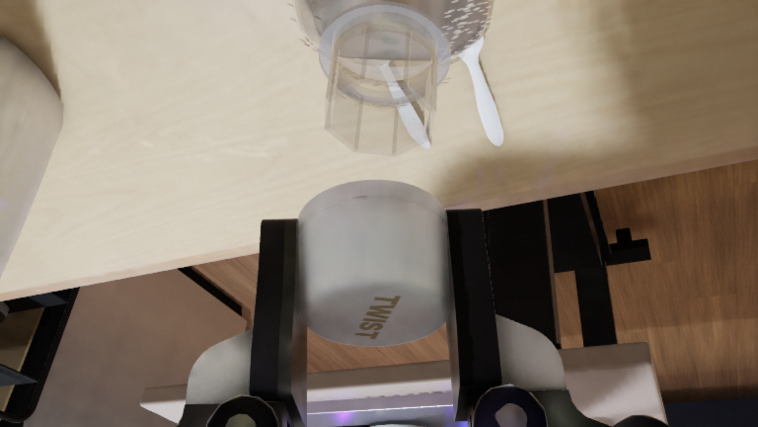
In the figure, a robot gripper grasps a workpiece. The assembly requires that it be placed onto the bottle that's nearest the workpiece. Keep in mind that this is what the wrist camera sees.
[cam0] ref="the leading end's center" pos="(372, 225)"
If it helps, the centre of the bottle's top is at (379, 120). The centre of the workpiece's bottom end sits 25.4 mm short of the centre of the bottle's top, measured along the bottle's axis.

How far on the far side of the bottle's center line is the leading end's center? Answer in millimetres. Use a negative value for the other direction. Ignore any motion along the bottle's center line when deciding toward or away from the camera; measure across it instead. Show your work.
Leading end at (372, 225), bottle at (379, 120)
Gap along the axis ≈ 25.4 mm
Pushed straight on, it lands at (380, 135)
Its miss has a component of 15.1 px to the far side
Scale that way ≈ 2.87 px/mm
Offset = 15.1 / 2.87 = 5.3 mm
=> 5.3
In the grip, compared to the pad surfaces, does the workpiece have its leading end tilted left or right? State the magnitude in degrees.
0°
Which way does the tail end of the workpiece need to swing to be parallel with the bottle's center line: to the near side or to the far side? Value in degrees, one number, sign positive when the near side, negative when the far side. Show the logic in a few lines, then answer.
If it were straight, the workpiece would be seen about 57° from end-on
It's seen about 56° from end-on
Its tail end leans 57 - 56 = 1° to the near side, so its leading end points to the far side
=> -1
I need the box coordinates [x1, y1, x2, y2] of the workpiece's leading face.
[298, 179, 447, 263]
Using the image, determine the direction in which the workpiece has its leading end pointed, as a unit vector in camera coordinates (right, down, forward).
[-0.03, -0.82, 0.58]
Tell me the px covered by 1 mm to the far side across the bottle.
3.0
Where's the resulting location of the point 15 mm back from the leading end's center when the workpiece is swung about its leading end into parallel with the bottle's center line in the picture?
(366, 287)
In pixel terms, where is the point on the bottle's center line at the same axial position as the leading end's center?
(371, 211)
